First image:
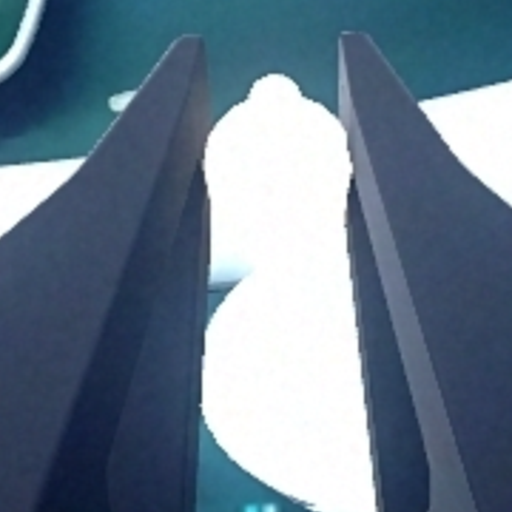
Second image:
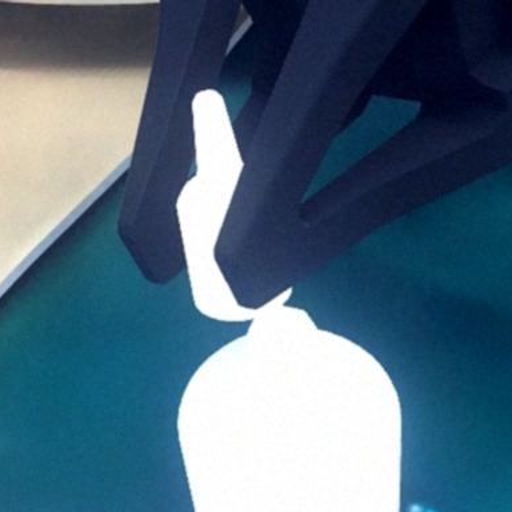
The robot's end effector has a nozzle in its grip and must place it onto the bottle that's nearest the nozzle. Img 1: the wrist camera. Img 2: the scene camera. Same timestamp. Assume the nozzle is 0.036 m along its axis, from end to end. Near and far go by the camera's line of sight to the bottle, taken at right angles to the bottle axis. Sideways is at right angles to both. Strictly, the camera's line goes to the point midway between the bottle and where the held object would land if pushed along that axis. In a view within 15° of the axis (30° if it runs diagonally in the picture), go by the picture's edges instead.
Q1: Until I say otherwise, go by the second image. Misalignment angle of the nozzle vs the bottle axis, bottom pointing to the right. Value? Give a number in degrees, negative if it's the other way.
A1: 3

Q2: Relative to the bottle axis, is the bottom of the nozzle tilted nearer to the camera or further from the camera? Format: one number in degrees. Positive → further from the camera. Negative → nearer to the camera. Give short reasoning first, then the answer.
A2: Bottom at (243, 291)
30 mm back along its center line: (215, 133)
If it were straight, that would be at (228, 159)
The difference has a component of 31.2 px further from the camera
At about 4.32 px/mm, that's 31.2 / 4.32 = 7.2 mm
Its top leans asin(7.2 / 30) = 14° that way, so its bottom points nearer to the camera
=> -14

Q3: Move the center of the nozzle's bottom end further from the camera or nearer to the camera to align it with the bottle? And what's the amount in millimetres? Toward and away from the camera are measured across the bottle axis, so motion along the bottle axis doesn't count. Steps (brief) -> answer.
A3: The second image: bottom at (243, 291), bottle at (282, 331)
The first image: bottom at (280, 206), bottle at (297, 314)
Let g be the gap along the axis, d the offset away from the second image's camera, and s the offset to the right in the second image
s ≈ -6.3 mm
In the second image it looks 7.3 mm out along the axis: 0.65 g + 0.76 d + 0.02 s = 7.3
In the first image it looks 13.2 mm out along the axis: 0.4 g - 0.91 d - 0.11 s = 13.2
Solving: g = 18.2 mm, d = -5.8 mm
=> further, 5.8 mm

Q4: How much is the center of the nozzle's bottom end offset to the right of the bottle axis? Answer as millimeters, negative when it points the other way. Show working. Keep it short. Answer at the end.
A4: Bottom at (243, 291), bottle at (282, 331)
Gap along the axis ≈ 18.3 mm
Pushed straight on, it lands at (250, 358)
Its miss has a component of 33.9 px to the left
Scale that way ≈ 5.39 px/mm
Offset = 33.9 / 5.39 = 6.3 mm
=> -6.3

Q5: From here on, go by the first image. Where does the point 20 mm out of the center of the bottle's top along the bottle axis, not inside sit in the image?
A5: (262, 260)

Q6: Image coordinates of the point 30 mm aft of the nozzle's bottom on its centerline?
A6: (268, 115)

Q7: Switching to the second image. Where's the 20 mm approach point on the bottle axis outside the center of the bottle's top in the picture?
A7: (276, 257)

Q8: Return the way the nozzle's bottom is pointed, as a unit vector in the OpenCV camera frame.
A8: [0.12, 0.78, 0.62]

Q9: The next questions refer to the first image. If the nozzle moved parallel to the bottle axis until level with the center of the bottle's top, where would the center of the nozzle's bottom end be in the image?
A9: (309, 261)
